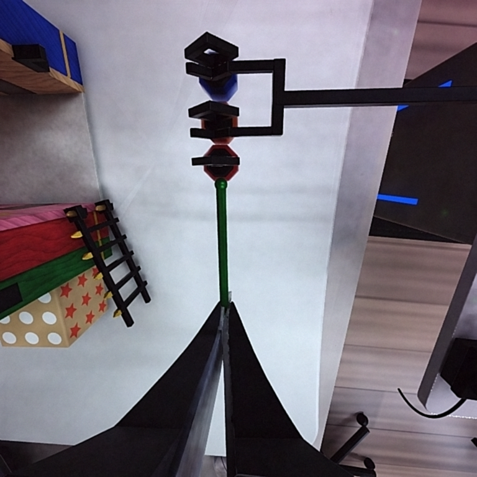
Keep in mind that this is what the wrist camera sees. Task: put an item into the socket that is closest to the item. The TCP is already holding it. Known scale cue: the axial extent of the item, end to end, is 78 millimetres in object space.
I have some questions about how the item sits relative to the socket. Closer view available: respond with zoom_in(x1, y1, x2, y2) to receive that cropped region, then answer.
zoom_in(110, 90, 310, 290)
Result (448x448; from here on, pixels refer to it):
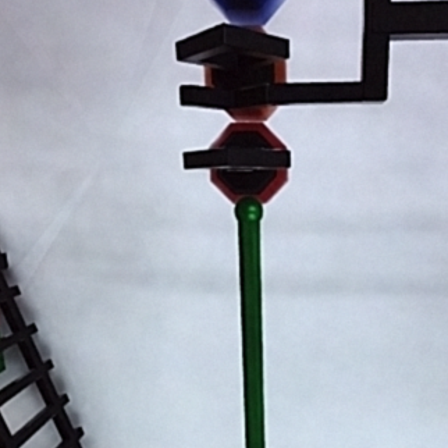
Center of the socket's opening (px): (233, 59)
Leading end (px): (248, 196)
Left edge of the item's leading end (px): (234, 196)
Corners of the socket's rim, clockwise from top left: (197, 60), (227, 50), (269, 59), (237, 68)
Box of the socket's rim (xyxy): [197, 50, 269, 68]
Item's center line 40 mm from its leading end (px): (254, 400)
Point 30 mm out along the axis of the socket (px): (240, 241)
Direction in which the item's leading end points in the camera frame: [-0.01, -0.96, -0.28]
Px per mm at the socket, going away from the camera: 1.5
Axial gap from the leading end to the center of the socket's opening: 21.9 mm
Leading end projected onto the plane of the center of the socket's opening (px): (243, 61)
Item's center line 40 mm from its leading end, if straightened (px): (255, 400)
